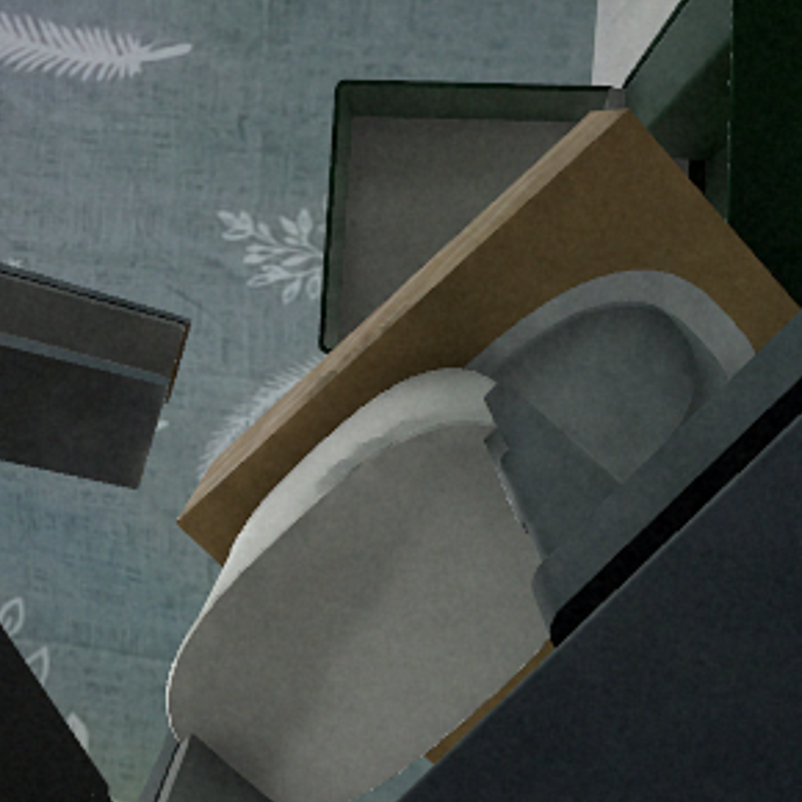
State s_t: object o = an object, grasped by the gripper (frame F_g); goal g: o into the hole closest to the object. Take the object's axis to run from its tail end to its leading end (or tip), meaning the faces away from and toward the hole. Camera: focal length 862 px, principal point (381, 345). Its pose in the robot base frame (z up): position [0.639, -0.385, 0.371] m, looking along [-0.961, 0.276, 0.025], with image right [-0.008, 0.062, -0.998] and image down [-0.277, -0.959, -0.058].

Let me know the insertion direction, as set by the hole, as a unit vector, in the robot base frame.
[-0.86, 0.51, 0.00]

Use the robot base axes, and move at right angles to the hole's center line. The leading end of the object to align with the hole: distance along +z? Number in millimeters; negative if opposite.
-32

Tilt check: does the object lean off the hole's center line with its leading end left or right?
left

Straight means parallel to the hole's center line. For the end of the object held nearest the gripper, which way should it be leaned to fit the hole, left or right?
left

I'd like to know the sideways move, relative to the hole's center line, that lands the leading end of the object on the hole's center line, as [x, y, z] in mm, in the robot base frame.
[5.5, 9.4, -31.6]

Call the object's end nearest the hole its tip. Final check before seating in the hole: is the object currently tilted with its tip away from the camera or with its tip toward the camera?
It is tilted with its tip 6° away from the camera.

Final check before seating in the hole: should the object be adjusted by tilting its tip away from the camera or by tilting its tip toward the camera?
It should be adjusted by tilting its tip 6° toward the camera.

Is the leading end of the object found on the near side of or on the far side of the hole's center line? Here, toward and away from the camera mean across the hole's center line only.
far side

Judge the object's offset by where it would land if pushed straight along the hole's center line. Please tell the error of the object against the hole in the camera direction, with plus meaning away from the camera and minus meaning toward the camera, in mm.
+5 mm
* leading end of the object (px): (382, 522)
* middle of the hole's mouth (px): (547, 470)
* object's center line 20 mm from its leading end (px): (379, 563)
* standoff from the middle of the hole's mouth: 5 mm
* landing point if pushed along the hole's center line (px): (383, 512)
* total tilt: 6°
